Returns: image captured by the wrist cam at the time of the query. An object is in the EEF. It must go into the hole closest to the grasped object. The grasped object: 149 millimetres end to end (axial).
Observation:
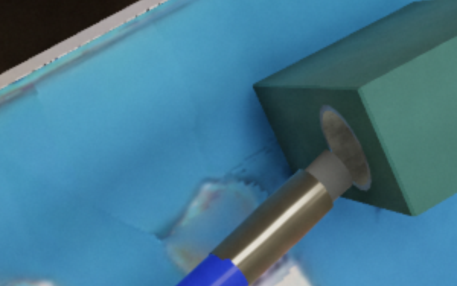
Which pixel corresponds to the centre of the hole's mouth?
[344, 148]
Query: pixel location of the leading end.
[338, 167]
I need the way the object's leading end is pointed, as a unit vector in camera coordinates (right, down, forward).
[0.69, -0.64, 0.33]
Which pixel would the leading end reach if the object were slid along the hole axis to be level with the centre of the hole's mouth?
[352, 159]
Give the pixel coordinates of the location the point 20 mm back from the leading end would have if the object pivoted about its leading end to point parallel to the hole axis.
[242, 220]
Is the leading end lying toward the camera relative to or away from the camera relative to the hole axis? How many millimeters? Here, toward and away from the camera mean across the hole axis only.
0.5 mm toward
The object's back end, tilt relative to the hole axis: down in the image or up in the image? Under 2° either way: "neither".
Down
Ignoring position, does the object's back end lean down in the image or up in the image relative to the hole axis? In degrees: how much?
13.2° down
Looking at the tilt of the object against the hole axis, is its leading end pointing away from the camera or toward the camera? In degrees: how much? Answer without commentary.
3.7° away
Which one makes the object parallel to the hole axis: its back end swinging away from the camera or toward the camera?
Away
